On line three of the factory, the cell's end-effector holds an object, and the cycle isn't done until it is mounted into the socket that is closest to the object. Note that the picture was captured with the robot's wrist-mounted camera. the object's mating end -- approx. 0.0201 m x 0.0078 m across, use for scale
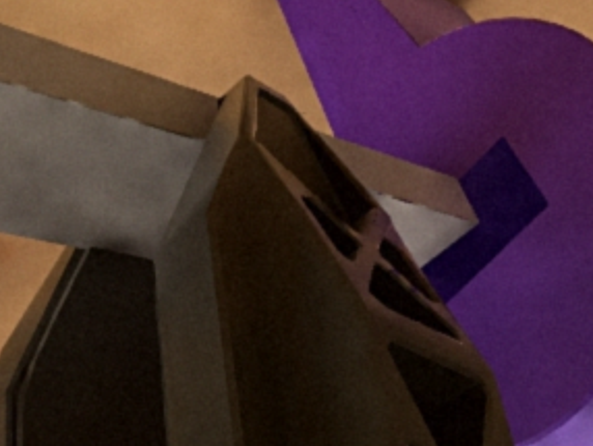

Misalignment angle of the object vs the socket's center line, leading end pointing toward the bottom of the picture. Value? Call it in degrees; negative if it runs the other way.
-1.2
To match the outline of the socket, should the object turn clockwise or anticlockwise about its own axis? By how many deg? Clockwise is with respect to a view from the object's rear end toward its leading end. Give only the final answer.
6.2 degrees anticlockwise
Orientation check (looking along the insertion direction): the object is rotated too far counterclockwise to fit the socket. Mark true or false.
False
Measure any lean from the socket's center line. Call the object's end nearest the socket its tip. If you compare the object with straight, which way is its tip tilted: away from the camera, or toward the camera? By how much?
Away from the camera, 4.1 degrees
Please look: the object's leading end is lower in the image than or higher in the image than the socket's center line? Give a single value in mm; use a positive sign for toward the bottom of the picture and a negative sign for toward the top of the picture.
3.1
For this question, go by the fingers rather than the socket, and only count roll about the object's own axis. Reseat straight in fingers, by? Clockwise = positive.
+1.7°
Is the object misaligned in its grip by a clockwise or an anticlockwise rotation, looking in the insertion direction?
Anticlockwise
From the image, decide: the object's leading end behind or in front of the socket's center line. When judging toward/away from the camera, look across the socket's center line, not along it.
behind
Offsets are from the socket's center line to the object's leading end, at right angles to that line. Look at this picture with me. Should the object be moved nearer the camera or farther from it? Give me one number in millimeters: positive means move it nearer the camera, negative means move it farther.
+5.9 mm
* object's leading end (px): (414, 242)
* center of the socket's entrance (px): (460, 233)
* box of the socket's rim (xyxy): [380, 135, 549, 330]
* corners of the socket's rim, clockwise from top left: (502, 135), (549, 204), (419, 330), (380, 260)
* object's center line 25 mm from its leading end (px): (292, 208)
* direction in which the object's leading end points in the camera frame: [0.61, 0.15, 0.77]
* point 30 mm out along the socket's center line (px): (303, 179)
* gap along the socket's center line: 1.7 mm
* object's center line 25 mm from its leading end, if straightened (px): (283, 201)
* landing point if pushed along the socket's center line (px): (422, 245)
